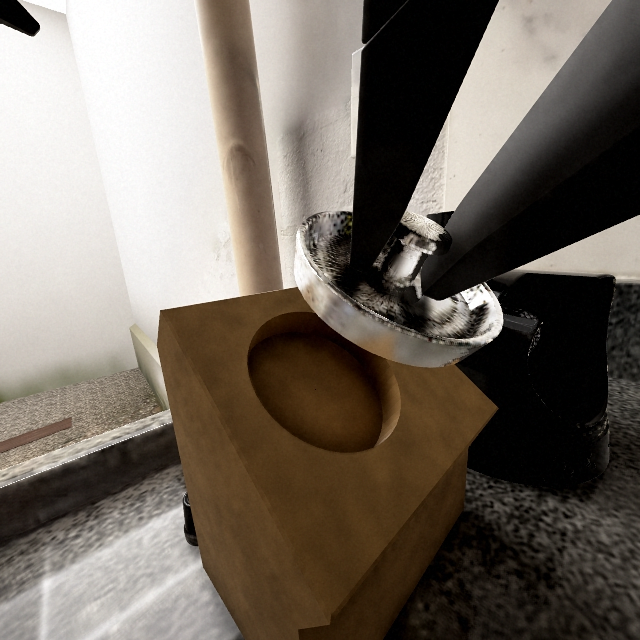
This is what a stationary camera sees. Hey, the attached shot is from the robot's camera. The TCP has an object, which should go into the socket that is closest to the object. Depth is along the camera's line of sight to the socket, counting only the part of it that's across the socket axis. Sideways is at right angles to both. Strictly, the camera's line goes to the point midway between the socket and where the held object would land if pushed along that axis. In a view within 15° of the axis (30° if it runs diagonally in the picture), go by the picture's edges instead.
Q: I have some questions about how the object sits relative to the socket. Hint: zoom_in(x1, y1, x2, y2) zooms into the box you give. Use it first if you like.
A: zoom_in(160, 150, 540, 530)
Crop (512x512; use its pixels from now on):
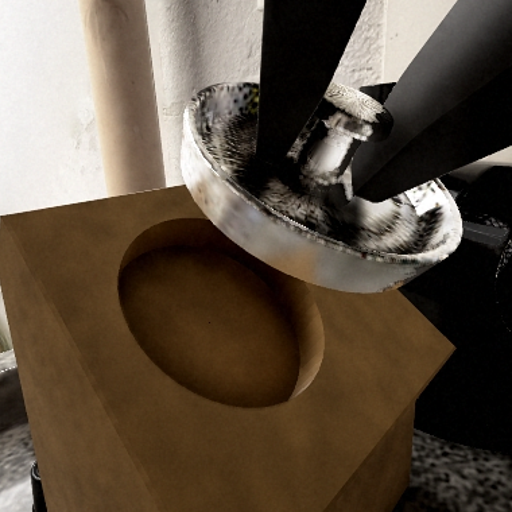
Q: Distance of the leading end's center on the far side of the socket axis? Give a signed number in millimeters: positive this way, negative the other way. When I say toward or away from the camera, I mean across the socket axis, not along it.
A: -0.1
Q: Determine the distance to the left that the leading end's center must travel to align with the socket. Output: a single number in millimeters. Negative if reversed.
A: 0.3
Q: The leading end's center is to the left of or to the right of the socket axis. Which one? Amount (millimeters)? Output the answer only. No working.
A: 0.3 mm right
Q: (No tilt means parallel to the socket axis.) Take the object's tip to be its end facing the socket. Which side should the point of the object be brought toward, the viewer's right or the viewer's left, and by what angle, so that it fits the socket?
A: The viewer's left, 5°
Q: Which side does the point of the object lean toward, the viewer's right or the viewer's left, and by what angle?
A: The viewer's right, 5°
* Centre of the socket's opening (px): (227, 296)
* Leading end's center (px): (303, 192)
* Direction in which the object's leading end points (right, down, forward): [-0.31, 0.71, 0.63]
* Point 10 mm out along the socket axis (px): (248, 266)
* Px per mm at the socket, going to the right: 4.8
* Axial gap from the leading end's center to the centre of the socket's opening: 30.0 mm
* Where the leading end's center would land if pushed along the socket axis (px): (229, 297)
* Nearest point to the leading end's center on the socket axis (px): (301, 191)
